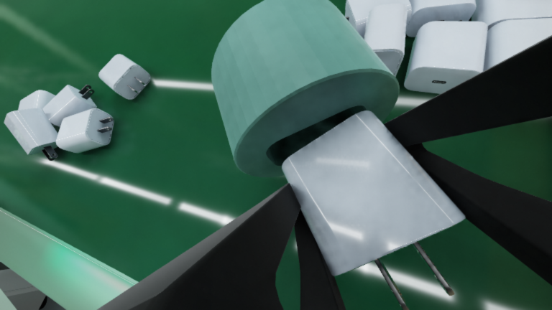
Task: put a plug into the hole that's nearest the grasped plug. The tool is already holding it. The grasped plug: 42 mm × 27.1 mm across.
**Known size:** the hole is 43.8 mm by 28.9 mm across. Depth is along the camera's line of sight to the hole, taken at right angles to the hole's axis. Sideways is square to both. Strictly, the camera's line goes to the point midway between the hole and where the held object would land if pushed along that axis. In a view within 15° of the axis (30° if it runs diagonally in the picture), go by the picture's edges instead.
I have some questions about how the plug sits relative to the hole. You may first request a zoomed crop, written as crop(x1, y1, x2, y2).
crop(190, 30, 470, 310)
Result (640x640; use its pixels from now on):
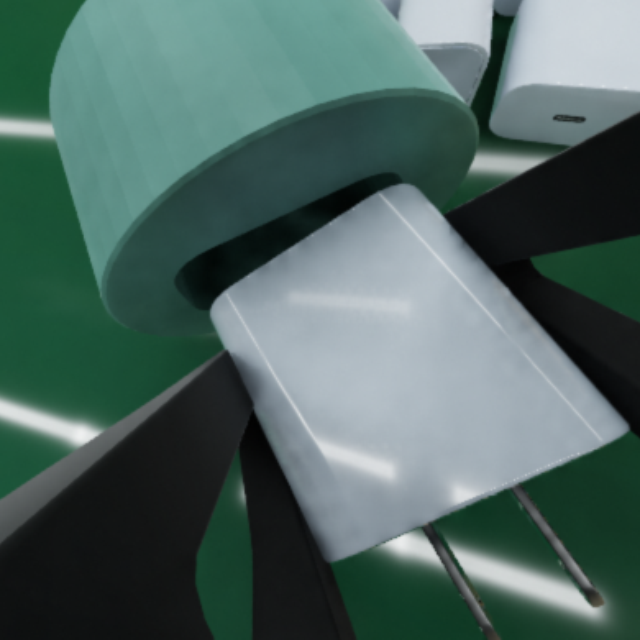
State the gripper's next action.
Tilt the plug's back end 5 deg left and 4 deg farther from the camera, pivoting on its leading end. Roll it 11 deg clockwise, as seen from its back end. Move the plug 3.0 mm left and 1.7 mm closer to the camera. Then guide it straight in.
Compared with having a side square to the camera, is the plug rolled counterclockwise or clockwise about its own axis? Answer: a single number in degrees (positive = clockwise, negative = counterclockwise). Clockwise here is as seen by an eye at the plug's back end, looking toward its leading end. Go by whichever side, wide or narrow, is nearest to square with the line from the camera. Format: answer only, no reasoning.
-1
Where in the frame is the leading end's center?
(315, 268)
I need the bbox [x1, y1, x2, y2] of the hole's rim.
[176, 173, 401, 310]
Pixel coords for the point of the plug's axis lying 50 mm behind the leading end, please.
(500, 553)
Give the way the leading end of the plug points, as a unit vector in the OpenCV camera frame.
[-0.37, -0.79, 0.49]
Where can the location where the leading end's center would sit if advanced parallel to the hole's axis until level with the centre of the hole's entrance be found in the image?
(304, 247)
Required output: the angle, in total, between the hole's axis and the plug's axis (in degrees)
6 deg
